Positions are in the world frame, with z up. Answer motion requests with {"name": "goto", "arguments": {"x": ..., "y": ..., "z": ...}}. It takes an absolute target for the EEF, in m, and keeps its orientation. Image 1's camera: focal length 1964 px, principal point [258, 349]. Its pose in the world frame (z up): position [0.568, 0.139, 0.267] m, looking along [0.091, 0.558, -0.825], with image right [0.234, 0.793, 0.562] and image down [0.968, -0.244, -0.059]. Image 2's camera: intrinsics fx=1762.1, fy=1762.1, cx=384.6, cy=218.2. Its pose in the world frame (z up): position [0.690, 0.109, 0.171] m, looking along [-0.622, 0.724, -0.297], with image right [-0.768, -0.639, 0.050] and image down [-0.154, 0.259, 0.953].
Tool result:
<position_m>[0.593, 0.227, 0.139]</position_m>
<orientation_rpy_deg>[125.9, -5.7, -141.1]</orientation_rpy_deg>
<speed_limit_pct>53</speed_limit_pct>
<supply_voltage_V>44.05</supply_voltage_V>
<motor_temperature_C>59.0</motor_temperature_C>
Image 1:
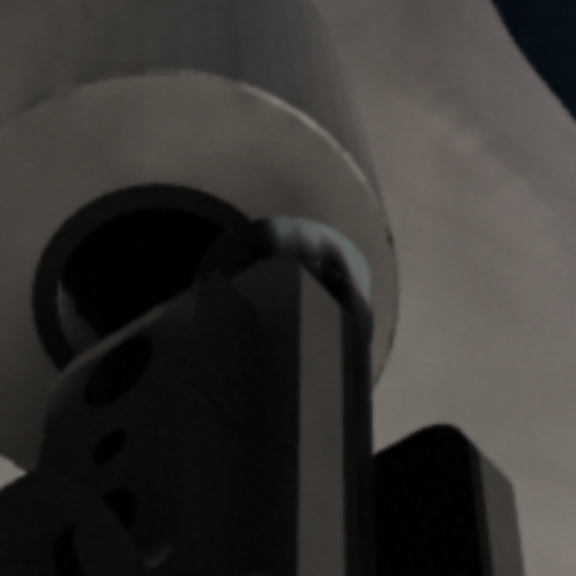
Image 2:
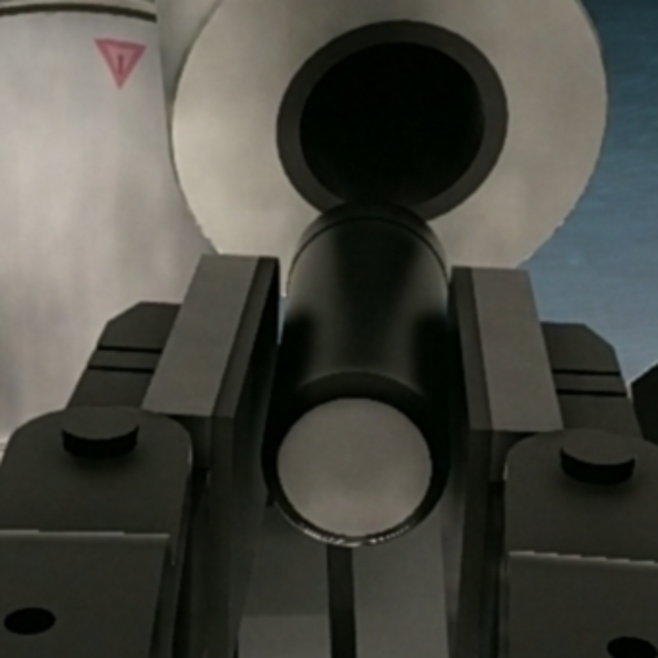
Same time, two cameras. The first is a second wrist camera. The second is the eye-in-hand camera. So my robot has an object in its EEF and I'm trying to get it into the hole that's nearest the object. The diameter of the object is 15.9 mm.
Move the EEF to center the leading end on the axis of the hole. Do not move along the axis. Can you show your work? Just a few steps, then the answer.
Now at [0.593, 0.227, 0.139]
Move by [0.002, -0.009, -0.008]
x: 0.593 + 0.002 = 0.595
y: 0.227 - 0.009 = 0.218
z: 0.139 - 0.008 = 0.131
=> {"name": "goto", "arguments": {"x": 0.595, "y": 0.218, "z": 0.131}}
